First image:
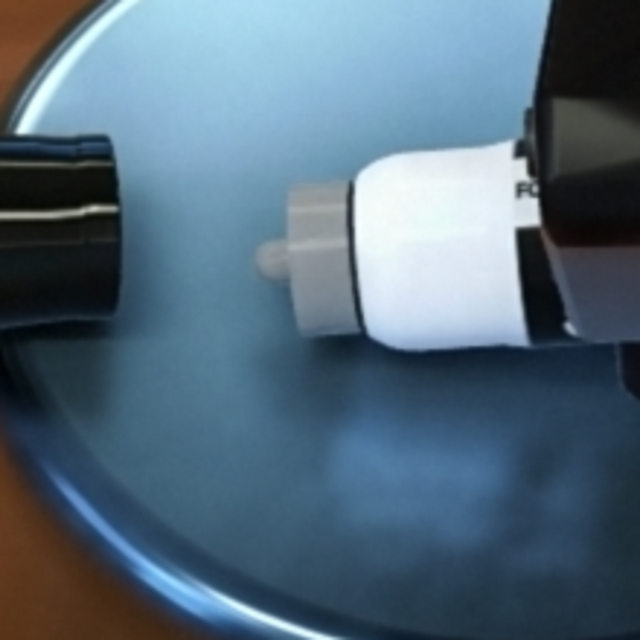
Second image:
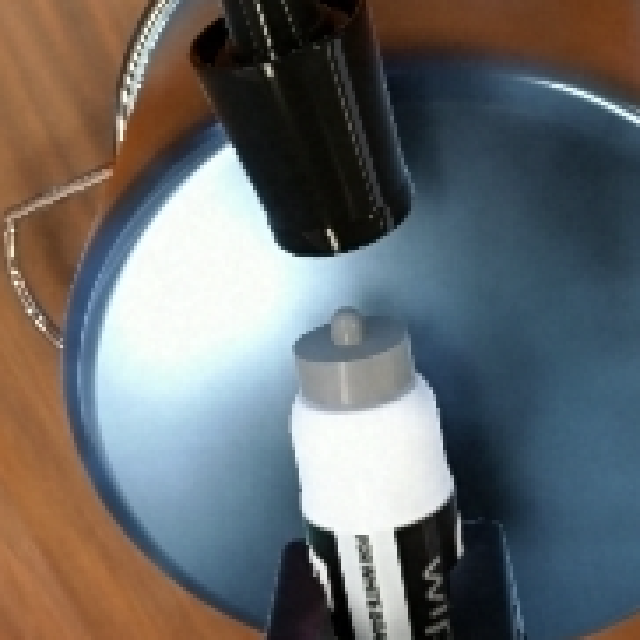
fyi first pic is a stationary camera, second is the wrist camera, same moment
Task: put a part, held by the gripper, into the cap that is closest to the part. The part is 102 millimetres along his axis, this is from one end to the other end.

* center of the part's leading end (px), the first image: [253, 264]
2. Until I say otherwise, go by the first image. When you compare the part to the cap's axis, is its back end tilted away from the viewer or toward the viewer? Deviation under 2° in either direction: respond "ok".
toward
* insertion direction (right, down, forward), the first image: [-1.00, 0.03, -0.07]
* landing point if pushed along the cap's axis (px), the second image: [312, 219]
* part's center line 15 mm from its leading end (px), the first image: [431, 250]
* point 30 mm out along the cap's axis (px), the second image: [421, 434]
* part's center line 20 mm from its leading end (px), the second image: [373, 470]
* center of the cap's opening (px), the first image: [111, 226]
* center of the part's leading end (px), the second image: [344, 307]
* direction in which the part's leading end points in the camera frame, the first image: [-0.98, 0.07, 0.18]
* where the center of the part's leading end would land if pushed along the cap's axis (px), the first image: [114, 268]
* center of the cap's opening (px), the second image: [344, 216]
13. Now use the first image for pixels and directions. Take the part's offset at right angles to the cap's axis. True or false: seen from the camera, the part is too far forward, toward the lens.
True
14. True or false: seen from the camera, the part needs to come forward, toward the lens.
False
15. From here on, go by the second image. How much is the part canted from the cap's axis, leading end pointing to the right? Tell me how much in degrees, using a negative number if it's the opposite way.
9.4
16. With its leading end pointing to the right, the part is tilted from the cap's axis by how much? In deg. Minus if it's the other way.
9.4
